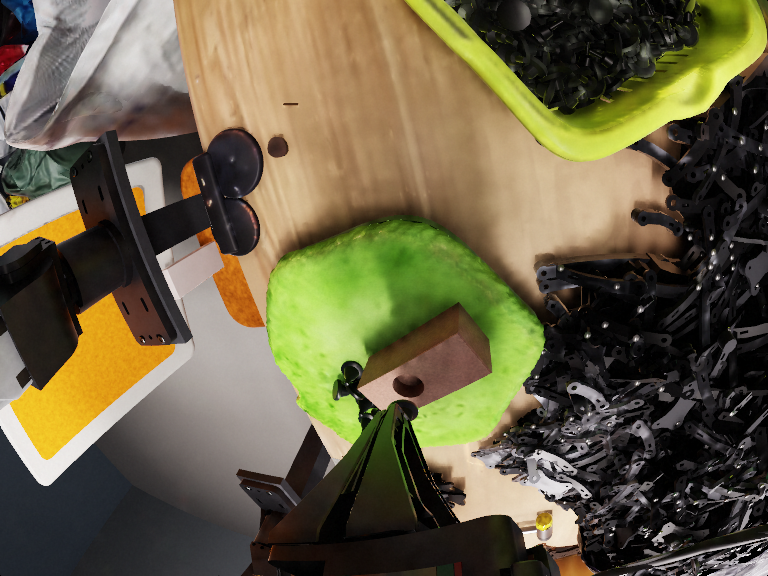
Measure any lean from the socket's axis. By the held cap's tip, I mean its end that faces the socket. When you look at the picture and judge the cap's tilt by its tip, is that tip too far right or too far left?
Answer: The tip is too far left.

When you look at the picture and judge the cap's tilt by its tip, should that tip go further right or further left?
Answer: The tip should go further right.

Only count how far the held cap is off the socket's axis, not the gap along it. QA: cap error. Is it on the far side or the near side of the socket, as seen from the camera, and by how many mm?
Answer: Near side, 4 mm
